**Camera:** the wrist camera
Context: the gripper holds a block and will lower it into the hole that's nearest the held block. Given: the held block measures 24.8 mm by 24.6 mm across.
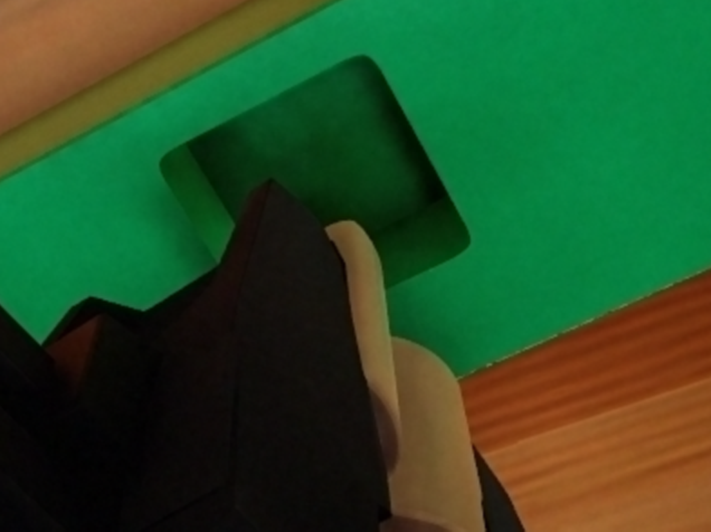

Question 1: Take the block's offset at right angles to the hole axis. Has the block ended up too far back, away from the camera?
Yes
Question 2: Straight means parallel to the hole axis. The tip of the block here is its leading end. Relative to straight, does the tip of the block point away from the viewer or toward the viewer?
toward
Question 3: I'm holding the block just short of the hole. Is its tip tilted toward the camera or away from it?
Toward the camera.
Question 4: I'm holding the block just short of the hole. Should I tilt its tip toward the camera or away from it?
Away from the camera.
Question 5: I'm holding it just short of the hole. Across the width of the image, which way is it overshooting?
To the left.
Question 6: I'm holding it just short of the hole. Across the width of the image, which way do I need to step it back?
To the right.
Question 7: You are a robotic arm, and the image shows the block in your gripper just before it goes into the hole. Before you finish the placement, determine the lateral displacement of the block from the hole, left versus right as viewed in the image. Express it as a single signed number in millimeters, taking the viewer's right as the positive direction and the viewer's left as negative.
-2.1 mm
